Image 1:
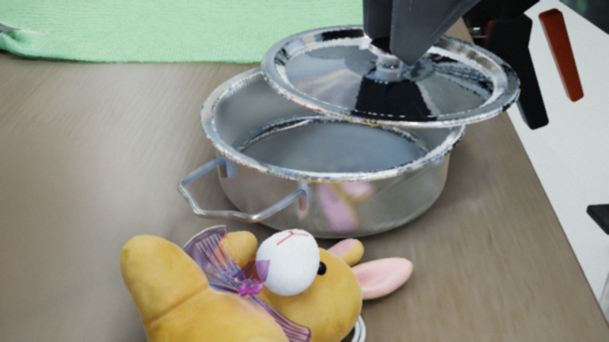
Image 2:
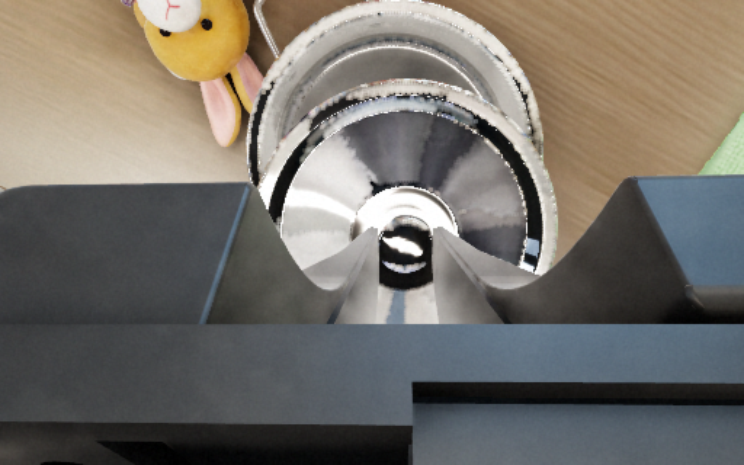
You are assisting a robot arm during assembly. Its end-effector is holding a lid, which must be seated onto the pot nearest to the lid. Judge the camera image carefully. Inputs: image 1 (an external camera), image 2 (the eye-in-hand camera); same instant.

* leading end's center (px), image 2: (403, 236)

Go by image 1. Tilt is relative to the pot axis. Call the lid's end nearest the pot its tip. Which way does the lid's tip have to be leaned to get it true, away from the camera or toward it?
Away

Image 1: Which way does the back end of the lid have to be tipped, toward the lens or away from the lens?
Toward the lens
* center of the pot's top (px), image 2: (394, 157)

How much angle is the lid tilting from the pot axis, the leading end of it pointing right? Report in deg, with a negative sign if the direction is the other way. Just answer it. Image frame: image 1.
-3
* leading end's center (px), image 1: (388, 74)
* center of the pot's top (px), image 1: (332, 106)
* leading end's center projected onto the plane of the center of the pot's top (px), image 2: (402, 232)

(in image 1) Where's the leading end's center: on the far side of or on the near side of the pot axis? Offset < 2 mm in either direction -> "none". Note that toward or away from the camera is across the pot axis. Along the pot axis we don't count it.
far side

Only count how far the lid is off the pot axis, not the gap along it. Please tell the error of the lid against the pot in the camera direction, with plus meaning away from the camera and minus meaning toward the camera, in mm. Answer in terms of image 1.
+15.0 mm
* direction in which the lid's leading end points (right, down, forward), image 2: [0.01, -0.24, 0.97]
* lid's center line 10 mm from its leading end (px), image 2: (405, 244)
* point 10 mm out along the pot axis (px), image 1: (332, 82)
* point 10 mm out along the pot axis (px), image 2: (395, 158)
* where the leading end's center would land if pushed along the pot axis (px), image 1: (387, 91)
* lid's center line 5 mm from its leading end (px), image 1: (389, 62)
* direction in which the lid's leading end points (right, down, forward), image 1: [-0.04, 0.85, 0.52]

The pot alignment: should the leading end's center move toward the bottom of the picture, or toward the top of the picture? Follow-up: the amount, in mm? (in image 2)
up, 25.3 mm
